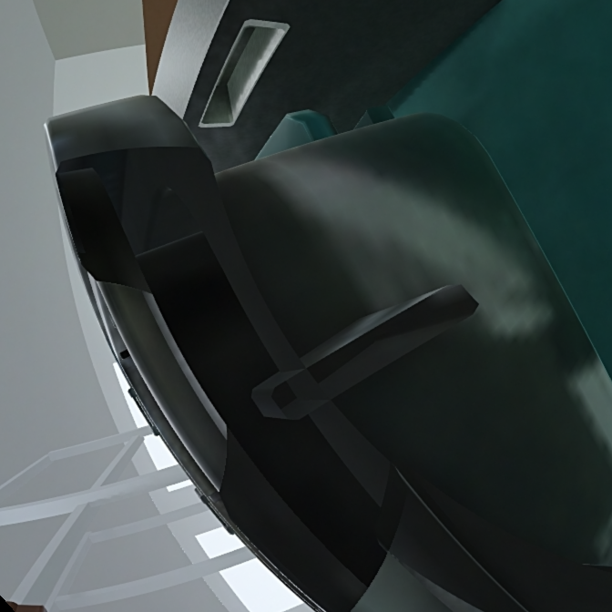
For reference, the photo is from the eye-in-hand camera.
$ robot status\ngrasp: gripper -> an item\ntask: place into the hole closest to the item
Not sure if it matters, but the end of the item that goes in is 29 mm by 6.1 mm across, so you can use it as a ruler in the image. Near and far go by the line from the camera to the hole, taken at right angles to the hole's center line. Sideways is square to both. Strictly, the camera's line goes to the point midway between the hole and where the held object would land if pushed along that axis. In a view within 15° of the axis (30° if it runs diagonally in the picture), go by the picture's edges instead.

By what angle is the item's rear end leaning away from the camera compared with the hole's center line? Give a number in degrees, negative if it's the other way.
6
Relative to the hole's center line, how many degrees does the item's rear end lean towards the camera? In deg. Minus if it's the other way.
-6
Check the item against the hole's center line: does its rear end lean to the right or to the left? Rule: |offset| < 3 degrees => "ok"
Right
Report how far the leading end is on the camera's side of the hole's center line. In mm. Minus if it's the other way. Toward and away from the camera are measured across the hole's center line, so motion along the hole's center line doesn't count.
-4.9
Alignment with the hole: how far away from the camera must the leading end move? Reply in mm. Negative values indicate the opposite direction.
-4.9
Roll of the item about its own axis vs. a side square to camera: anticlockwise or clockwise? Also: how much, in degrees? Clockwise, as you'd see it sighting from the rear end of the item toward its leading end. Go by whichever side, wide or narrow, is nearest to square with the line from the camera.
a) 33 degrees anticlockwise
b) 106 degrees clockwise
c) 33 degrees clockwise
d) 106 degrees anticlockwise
c
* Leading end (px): [275, 140]
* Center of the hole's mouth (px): [237, 81]
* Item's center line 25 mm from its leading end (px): [334, 255]
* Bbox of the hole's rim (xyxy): [200, 25, 286, 124]
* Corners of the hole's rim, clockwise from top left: [245, 25], [286, 29], [233, 122], [200, 124]
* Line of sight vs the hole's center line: 55 degrees
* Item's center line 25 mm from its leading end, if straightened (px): [312, 263]
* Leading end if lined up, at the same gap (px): [248, 136]
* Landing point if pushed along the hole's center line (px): [263, 88]
